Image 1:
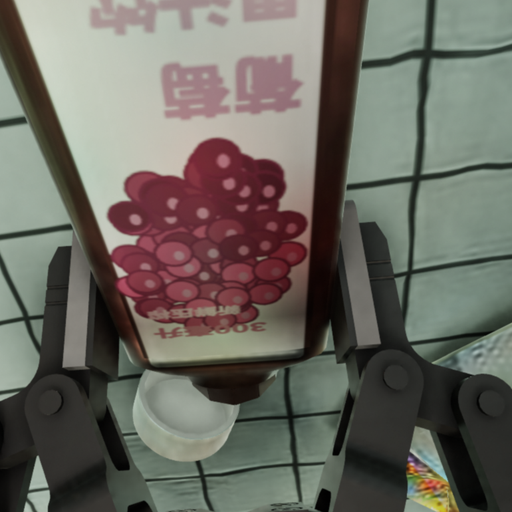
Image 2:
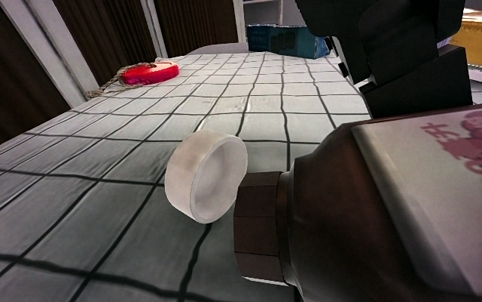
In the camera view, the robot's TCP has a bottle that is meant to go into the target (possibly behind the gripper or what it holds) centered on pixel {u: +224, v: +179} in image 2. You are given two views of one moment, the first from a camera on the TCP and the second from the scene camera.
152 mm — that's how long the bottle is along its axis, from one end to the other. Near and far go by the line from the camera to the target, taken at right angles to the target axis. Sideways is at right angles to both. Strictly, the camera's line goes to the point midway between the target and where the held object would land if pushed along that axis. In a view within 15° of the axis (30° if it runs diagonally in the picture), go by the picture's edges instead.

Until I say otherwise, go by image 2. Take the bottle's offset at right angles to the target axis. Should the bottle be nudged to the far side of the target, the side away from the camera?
Yes
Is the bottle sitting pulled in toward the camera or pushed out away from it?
Pulled in toward the camera, 6 mm.
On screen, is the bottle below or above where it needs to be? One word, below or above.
below
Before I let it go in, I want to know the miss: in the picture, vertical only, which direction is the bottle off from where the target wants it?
Down
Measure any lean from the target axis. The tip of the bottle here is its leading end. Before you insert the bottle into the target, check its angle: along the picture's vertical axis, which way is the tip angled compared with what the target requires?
Down
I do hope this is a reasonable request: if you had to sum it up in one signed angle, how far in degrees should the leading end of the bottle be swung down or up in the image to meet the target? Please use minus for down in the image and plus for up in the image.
+23°
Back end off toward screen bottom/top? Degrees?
Toward screen top, 23°
